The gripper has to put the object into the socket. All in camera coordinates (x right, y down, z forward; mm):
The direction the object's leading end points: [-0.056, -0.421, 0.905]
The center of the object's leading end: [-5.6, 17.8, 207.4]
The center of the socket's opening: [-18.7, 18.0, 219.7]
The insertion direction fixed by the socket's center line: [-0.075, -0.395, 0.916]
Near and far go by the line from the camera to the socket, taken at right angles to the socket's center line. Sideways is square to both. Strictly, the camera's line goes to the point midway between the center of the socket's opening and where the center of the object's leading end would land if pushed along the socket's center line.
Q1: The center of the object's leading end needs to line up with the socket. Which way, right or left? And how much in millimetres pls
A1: 12 mm left
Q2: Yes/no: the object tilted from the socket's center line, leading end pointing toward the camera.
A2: yes
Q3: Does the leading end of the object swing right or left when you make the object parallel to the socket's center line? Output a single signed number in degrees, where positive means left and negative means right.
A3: +1.1
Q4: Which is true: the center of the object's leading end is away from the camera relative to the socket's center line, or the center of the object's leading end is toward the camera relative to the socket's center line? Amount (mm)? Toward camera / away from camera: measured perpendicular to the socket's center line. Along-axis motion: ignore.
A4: 5 mm toward
